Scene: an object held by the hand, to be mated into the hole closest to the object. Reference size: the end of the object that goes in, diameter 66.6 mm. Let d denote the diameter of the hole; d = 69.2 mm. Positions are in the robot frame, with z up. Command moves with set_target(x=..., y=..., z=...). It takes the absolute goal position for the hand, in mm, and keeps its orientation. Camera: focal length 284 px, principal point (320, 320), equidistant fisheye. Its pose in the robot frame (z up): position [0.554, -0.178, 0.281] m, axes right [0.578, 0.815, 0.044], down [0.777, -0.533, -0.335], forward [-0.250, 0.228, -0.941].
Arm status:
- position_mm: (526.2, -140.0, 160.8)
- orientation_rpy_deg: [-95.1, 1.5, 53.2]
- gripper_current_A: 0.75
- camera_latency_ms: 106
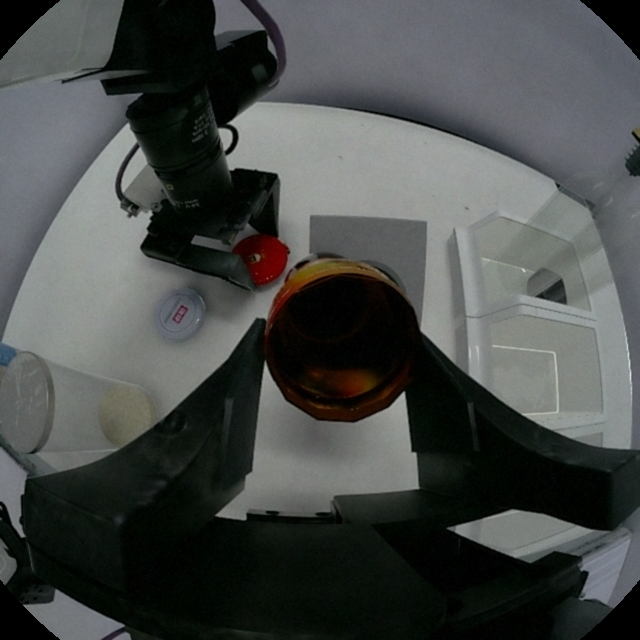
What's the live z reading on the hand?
160.8 mm
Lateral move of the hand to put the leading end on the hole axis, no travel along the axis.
set_target(x=555.4, y=-115.5, z=153.1)
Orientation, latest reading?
[-95.1, 1.5, 53.2]
